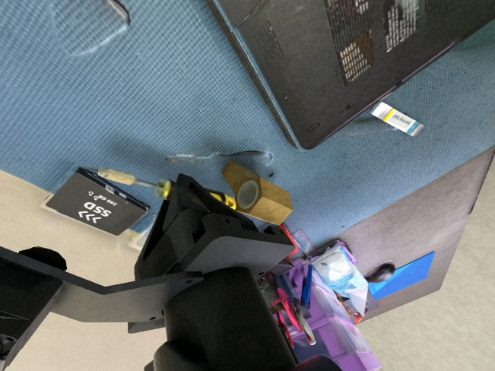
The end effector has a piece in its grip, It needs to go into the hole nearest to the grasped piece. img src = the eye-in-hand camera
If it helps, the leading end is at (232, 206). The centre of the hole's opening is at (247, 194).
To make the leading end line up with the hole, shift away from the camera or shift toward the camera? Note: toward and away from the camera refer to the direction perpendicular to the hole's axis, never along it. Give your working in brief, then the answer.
Leading end at (232, 206), hole at (247, 194)
Gap along the axis ≈ 2.8 mm
Pushed straight in, it lands at (234, 207)
Its miss has a component of 7.2 px away from the camera
Scale that way ≈ 0.55 px/mm
Offset = 7.2 / 0.55 = 13.1 mm
Final answer: toward
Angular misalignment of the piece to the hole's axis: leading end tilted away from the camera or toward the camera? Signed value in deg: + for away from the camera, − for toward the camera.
6
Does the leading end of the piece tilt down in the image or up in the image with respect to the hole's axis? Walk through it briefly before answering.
Leading end at (232, 206)
50 mm back along its center line: (195, 197)
If it were straight, that would be at (194, 192)
The difference has a component of 3.9 px down in the image
At about 1.01 px/mm, that's 3.9 / 1.01 = 3.9 mm
Its back end leans asin(3.9 / 50) = 4° that way, so its leading end points up in the image
Final answer: up
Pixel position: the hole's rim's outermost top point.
(251, 182)
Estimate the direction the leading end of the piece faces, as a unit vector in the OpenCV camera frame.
[0.78, 0.23, 0.58]
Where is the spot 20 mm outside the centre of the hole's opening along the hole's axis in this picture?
(233, 188)
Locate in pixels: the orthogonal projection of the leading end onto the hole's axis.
(245, 193)
